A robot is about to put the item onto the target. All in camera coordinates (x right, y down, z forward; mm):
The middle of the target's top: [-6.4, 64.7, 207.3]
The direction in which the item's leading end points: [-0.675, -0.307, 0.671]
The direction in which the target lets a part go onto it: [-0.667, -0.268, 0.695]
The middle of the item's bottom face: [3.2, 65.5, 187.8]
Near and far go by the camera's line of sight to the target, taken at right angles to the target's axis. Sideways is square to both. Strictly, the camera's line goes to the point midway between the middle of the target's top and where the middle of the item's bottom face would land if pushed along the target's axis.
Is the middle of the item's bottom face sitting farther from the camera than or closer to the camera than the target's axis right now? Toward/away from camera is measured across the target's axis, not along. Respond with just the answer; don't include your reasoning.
closer
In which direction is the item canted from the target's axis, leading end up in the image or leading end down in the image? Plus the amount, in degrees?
1° up
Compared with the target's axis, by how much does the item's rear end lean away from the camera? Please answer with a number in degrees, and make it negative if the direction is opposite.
2
